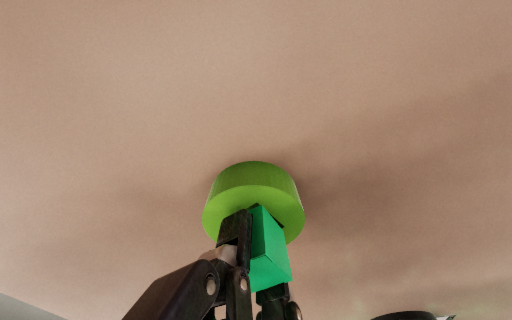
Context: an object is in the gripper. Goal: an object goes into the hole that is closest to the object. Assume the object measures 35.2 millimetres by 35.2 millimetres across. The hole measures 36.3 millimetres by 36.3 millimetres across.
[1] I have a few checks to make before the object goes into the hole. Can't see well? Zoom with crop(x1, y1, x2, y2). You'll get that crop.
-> crop(190, 200, 310, 320)
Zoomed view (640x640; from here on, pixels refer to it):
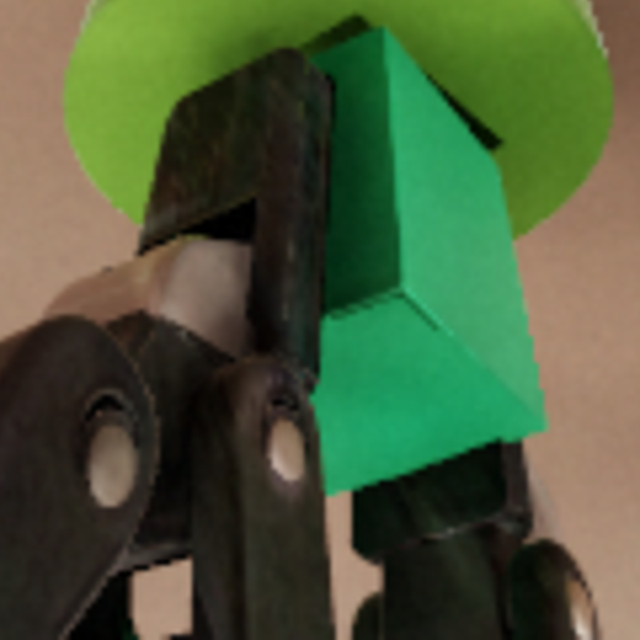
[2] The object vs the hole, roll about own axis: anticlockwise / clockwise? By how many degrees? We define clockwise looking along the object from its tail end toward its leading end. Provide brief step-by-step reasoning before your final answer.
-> Across its leading end, its midline runs from [240, 182] to [445, 98]
Matched to the hole, that would run from [250, 191] to [435, 88]
So it's rolled about 8° clockwise
Answer: Clockwise, 8°
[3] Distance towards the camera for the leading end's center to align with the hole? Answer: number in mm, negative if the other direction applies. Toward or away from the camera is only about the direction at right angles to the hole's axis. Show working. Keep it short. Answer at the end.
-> Leading end at [339, 141], hole at [339, 133]
Gap along the axis ≈ 2.6 mm
Pushed straight in, it lands at [339, 126]
Its miss has a component of 7.3 px nearer to the camera
Scale that way ≈ 4.31 px/mm
Offset = 7.3 / 4.31 = 1.7 mm
Answer: -1.7
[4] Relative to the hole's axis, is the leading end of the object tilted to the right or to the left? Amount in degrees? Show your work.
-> Leading end at [339, 141]
30 mm back along its center line: [342, 361]
If it were straight, that would be at [337, 363]
The difference has a component of 5.1 px to the right
At about 8.51 px/mm, that's 5.1 / 8.51 = 0.6 mm
Its tail end leans asin(0.6 / 30) = 1° that way, so its leading end points to the left
Answer: Left, 1°
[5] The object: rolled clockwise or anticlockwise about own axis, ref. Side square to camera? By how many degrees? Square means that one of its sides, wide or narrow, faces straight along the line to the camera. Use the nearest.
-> Anticlockwise, 31°
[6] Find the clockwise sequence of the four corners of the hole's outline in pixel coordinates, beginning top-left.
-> [167, 123], [357, 12], [506, 144], [324, 233]
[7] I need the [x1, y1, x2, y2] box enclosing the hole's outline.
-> [167, 12, 506, 233]
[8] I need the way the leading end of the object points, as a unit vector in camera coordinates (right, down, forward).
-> [-0.03, -0.51, 0.86]
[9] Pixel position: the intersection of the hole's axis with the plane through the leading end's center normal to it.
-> [339, 149]
